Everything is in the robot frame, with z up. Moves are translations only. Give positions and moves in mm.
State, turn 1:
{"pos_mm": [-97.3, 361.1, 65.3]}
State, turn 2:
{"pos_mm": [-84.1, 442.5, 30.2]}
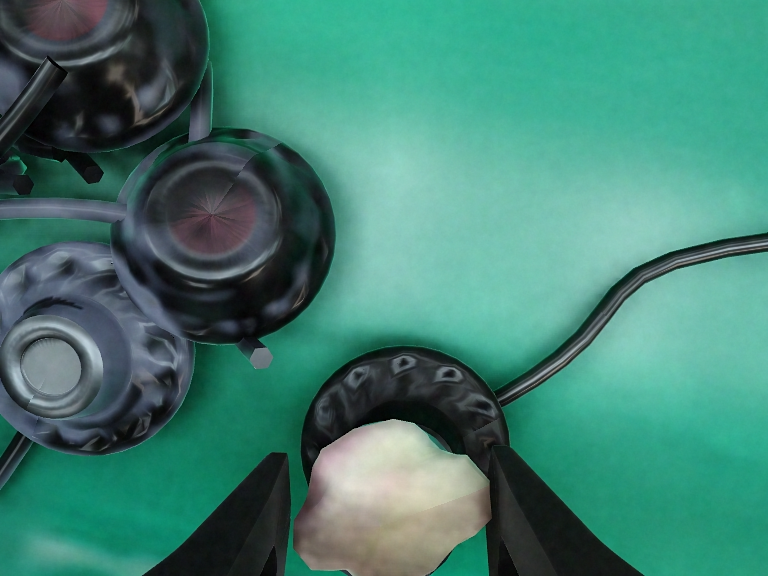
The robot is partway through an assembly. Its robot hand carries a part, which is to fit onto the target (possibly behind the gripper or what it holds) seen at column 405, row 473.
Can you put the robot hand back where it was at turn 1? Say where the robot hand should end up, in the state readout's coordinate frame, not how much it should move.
[-97.3, 361.1, 65.3]

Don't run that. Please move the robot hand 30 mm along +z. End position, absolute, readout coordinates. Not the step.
[-84.1, 442.5, 60.2]
